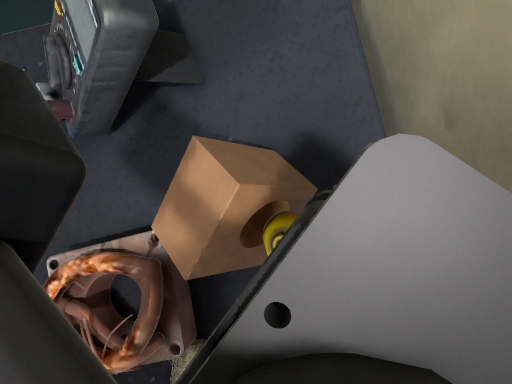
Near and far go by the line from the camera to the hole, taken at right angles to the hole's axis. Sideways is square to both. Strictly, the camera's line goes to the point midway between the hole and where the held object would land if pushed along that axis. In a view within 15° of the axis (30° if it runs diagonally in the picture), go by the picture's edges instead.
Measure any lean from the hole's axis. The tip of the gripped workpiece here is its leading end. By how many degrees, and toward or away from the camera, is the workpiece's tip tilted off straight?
7 degrees, toward the camera.

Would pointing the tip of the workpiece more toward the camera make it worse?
Yes

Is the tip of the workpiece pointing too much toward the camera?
Yes

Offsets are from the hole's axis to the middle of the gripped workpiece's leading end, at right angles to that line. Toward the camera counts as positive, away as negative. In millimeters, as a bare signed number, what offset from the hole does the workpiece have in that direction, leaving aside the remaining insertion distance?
3.1

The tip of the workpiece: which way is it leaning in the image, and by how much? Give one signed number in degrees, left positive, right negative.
4°

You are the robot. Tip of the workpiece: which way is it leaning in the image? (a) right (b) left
b

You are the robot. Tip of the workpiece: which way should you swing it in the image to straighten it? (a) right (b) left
a

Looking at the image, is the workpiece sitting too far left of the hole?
No
